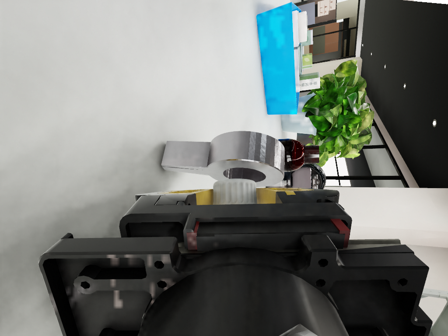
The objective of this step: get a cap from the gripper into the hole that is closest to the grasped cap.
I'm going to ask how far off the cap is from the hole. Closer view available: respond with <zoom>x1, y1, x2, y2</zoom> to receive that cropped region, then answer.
<zoom>180, 130, 300, 250</zoom>
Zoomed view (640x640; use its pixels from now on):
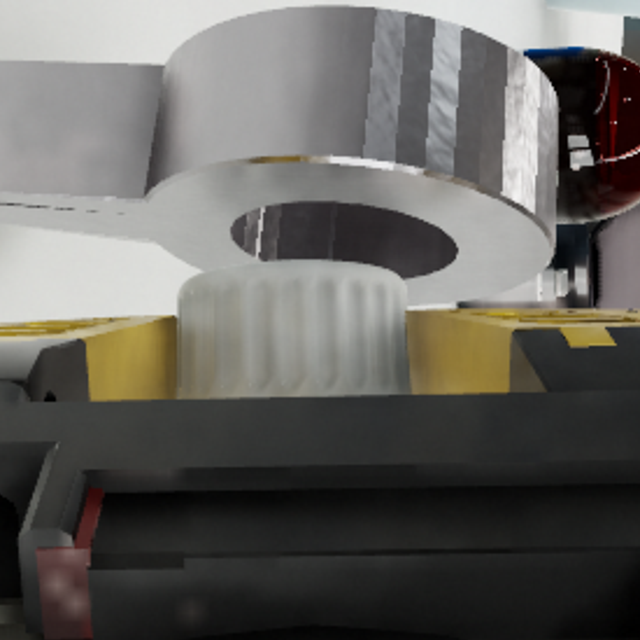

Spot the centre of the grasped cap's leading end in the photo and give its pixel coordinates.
(291,280)

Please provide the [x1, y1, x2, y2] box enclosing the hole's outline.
[229, 201, 458, 281]

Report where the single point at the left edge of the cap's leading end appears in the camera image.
(178,283)

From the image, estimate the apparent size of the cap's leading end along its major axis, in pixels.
227 px

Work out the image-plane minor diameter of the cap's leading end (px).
42 px

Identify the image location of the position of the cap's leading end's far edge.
(289,299)

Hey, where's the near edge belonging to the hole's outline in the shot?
(349,202)

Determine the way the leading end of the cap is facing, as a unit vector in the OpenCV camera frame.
[-0.02, -0.97, 0.25]

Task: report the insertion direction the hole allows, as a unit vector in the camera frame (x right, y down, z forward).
[0.12, -0.93, 0.36]

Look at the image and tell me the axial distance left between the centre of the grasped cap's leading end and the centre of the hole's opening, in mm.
7.5 mm

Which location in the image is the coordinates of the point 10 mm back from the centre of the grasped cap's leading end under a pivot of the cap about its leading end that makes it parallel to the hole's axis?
(283,356)

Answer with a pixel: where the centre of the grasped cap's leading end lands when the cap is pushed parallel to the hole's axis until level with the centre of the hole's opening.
(297,225)

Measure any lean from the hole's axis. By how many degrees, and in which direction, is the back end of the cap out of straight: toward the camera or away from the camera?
7°, away from the camera

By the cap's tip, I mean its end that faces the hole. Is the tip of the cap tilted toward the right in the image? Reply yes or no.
no

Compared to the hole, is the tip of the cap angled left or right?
Left.

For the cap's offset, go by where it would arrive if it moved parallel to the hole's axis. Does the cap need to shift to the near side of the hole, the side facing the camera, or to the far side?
far

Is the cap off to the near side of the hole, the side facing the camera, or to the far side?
near

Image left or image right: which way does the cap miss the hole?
Image left

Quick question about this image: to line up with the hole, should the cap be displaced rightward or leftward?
It should be displaced rightward.
